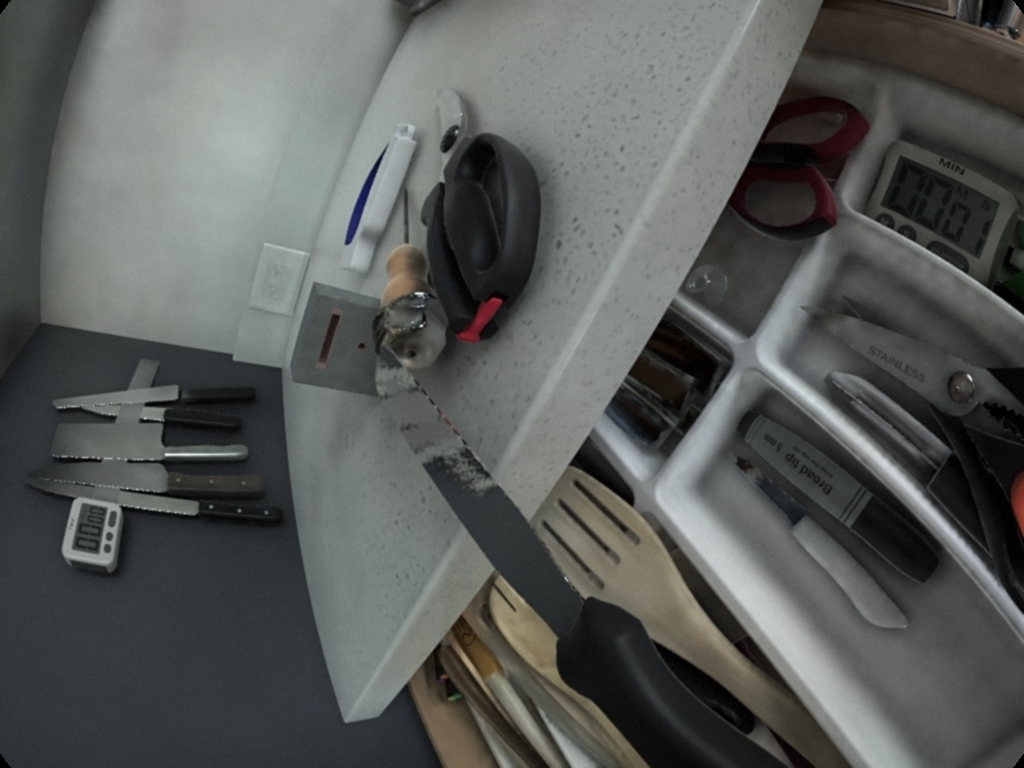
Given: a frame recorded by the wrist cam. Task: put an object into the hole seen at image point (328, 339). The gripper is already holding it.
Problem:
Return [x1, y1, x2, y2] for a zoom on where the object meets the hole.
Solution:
[180, 250, 520, 590]
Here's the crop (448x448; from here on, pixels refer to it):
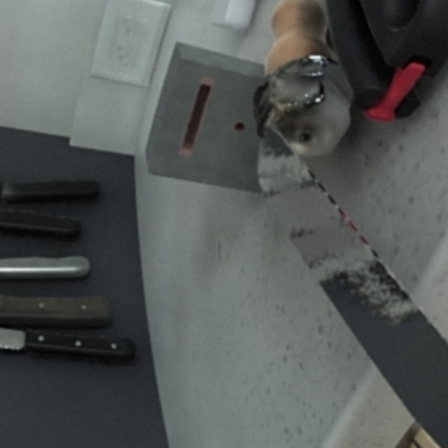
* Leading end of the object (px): (260, 149)
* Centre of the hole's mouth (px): (196, 117)
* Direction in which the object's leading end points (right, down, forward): [-0.56, -0.53, 0.63]
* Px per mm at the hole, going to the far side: 2.0
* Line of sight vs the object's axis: 37°
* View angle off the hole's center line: 24°
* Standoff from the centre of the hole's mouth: 60 mm
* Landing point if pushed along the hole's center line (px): (230, 93)
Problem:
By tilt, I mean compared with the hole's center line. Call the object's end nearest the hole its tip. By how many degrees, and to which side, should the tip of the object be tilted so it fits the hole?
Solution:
4° to the right
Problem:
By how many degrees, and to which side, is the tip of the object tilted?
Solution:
4° to the left
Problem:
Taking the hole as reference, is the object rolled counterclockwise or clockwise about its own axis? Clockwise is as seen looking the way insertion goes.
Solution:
Counterclockwise
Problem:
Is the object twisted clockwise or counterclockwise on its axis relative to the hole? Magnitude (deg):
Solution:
Counterclockwise, 12°
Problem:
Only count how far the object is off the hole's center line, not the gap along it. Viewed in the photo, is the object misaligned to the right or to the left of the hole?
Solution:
Right
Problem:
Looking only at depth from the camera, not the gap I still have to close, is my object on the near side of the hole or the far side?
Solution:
It's on the near side.
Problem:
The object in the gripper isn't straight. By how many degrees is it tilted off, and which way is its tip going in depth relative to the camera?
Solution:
7°, tip toward the camera
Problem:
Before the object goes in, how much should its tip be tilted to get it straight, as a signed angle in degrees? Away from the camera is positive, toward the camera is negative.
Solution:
+7°
